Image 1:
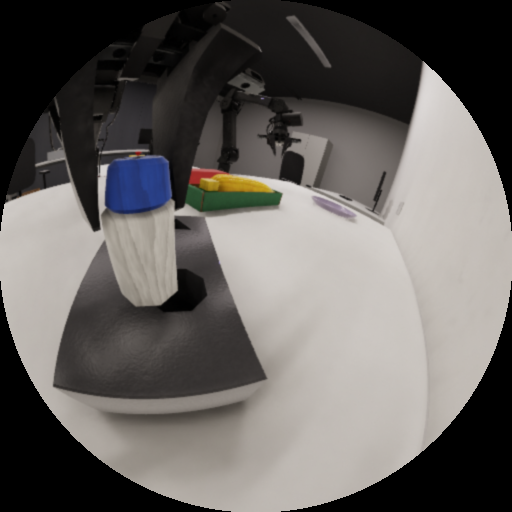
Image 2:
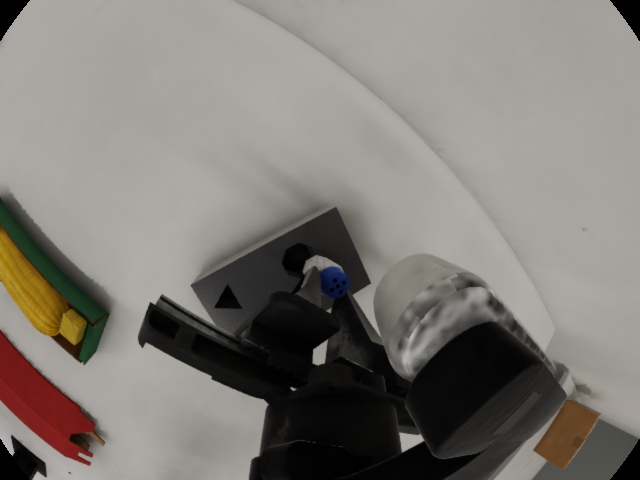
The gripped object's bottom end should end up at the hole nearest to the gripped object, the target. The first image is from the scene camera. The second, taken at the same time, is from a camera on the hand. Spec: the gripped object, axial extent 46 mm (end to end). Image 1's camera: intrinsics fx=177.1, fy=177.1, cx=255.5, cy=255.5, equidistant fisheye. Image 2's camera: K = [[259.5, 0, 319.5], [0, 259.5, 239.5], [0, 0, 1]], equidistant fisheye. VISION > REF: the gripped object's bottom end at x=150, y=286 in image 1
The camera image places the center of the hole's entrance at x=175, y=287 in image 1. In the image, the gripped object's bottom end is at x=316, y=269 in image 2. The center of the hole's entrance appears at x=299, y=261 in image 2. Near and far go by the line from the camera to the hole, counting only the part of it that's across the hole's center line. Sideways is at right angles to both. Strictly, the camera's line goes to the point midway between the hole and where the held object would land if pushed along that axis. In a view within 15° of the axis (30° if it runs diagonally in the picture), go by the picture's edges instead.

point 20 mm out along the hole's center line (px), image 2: x=305, y=265
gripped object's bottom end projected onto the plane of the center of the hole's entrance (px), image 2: x=313, y=267
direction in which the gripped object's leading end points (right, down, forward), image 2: [-0.31, -0.13, 0.94]
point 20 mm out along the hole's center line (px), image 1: x=175, y=250
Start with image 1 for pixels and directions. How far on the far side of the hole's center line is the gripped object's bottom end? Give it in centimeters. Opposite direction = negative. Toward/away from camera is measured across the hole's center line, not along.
-0.69
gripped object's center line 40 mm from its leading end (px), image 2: x=334, y=283
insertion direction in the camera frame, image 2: [-0.27, -0.09, 0.96]
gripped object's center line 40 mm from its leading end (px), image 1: x=137, y=178
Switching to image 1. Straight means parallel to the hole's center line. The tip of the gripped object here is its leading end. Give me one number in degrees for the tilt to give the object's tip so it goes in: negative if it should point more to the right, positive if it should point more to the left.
+3°
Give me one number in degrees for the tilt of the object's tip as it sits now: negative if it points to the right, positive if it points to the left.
-3°
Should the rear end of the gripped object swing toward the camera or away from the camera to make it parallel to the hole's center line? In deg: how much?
0°
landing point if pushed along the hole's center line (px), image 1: x=153, y=301
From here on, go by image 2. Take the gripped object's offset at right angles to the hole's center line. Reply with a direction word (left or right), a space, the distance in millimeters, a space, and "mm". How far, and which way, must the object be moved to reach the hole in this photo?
left 11.7 mm
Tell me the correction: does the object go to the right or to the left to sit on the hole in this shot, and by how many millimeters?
To the left, 11.7 millimeters
